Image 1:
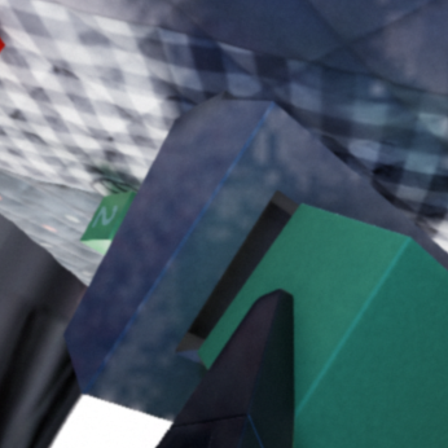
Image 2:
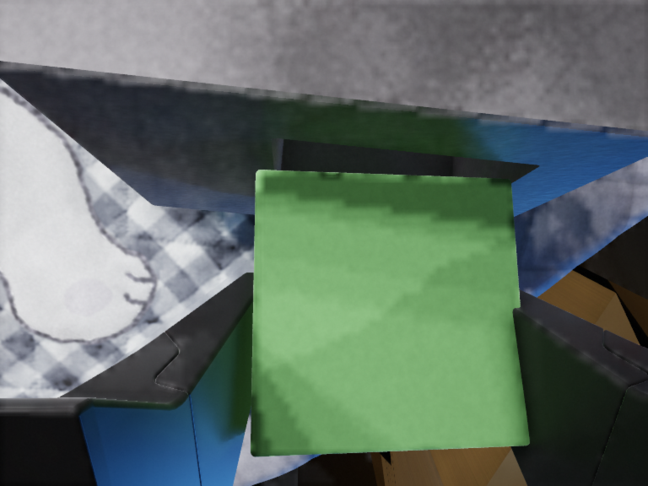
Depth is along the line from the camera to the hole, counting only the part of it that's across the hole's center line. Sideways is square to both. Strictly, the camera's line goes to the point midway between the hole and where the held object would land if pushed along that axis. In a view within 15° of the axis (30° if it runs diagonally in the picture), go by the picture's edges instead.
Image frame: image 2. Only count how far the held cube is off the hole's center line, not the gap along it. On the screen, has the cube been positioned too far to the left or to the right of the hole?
It has been positioned too far to the left.
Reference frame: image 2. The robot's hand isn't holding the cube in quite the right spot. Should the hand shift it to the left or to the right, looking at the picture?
It should shift it to the right.
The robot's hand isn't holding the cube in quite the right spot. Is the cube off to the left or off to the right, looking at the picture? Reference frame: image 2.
It's off to the left.
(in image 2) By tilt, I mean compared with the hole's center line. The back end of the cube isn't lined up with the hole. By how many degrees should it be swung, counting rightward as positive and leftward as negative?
-5°
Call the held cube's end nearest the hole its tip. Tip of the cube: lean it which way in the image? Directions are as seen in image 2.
Right
